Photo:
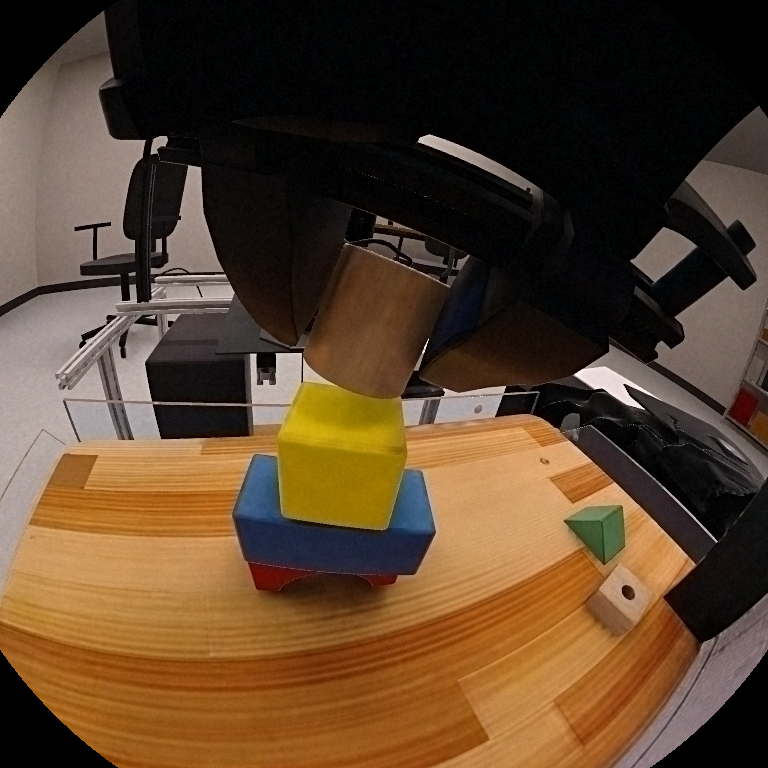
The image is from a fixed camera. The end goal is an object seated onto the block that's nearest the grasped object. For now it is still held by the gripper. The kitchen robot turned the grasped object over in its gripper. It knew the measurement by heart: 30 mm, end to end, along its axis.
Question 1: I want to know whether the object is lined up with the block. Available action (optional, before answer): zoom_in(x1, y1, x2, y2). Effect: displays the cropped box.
zoom_in(230, 200, 500, 470)
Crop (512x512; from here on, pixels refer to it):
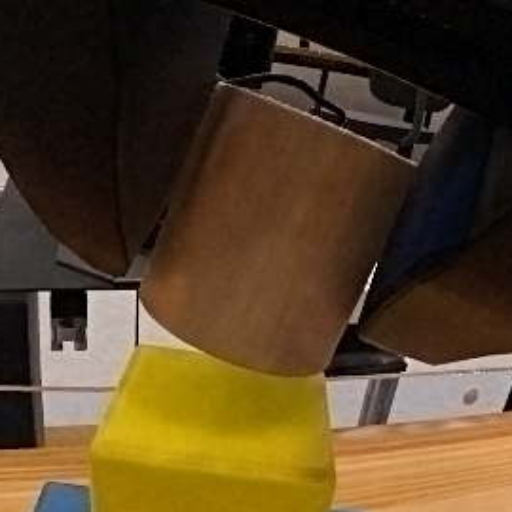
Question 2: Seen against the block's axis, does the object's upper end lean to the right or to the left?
right
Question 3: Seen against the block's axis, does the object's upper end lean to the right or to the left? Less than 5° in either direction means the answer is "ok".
right
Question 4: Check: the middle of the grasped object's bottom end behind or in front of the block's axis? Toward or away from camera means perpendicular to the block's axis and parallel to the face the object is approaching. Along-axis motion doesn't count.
behind
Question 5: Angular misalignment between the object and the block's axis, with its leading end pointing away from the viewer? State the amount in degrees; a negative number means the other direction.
-6
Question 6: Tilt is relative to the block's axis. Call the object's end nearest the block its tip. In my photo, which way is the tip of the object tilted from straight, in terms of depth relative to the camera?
Toward the camera
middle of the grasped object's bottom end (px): (234,324)
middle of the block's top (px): (222,400)
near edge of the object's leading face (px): (232,366)
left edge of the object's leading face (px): (139,289)
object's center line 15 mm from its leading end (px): (275,225)
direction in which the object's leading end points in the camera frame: [-0.39, 0.86, 0.33]
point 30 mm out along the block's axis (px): (252,180)
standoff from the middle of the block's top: 8 mm
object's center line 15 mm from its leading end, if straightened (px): (248,221)
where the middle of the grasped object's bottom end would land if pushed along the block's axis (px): (227,374)
